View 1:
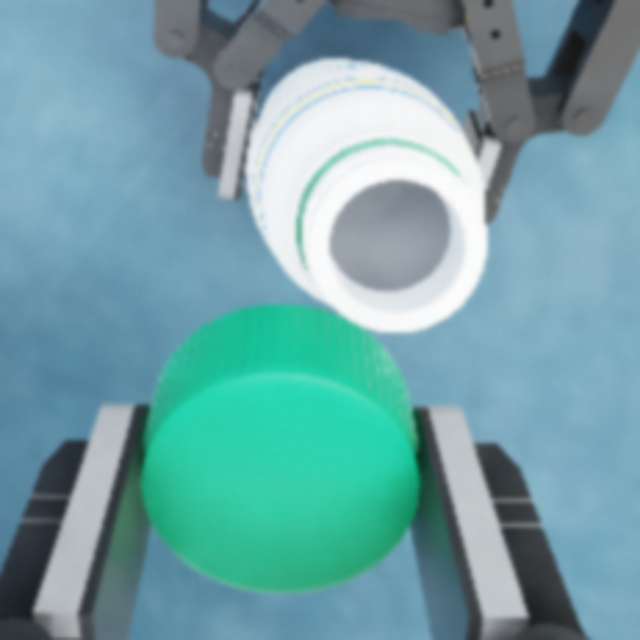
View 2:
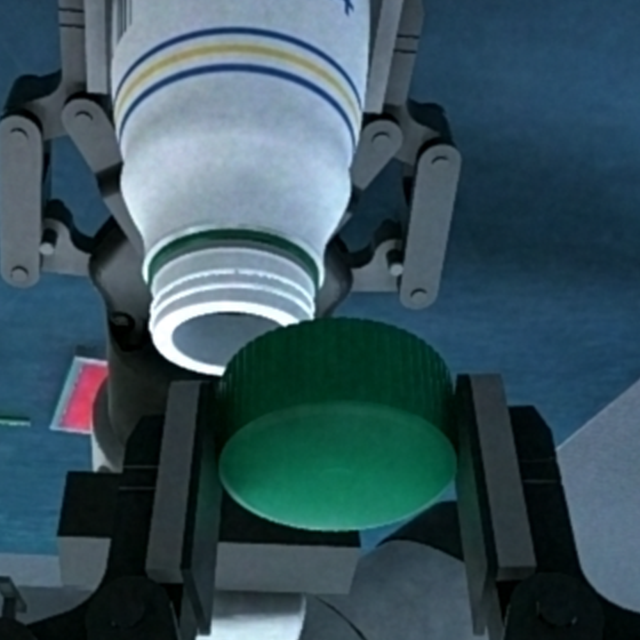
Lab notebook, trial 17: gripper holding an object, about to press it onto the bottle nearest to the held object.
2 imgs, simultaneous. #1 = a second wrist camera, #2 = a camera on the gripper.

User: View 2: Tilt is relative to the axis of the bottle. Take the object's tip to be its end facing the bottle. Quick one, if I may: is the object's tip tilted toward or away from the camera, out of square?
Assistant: Away
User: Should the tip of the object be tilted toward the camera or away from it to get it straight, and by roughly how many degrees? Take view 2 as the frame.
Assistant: Toward the camera, 12.9°
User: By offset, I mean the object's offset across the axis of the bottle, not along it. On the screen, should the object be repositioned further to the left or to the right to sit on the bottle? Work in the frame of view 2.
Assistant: It should be repositioned further to the left.
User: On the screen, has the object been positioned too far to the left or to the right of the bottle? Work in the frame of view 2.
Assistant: It has been positioned too far to the right.
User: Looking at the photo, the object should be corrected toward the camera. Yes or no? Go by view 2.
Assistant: No
